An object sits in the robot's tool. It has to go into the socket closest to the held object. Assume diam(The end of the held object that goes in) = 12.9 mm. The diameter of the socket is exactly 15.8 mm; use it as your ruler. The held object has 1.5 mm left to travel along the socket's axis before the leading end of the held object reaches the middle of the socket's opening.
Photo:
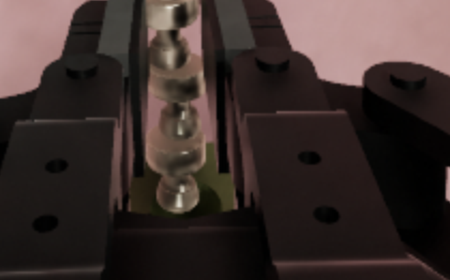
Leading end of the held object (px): x=178, y=202
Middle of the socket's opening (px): x=186, y=208
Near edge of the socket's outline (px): x=187, y=239
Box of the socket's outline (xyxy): [150, 179, 222, 238]
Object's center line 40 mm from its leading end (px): x=171, y=34
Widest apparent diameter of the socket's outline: 72 px
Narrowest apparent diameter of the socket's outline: 59 px
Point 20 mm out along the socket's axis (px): x=184, y=138
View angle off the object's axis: 53.3°
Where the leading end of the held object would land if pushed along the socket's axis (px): x=178, y=208
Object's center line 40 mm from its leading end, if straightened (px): x=173, y=55
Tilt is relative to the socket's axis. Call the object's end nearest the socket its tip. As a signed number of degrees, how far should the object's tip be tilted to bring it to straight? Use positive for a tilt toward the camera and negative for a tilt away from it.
-11.7°
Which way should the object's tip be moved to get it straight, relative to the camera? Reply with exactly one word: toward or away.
away
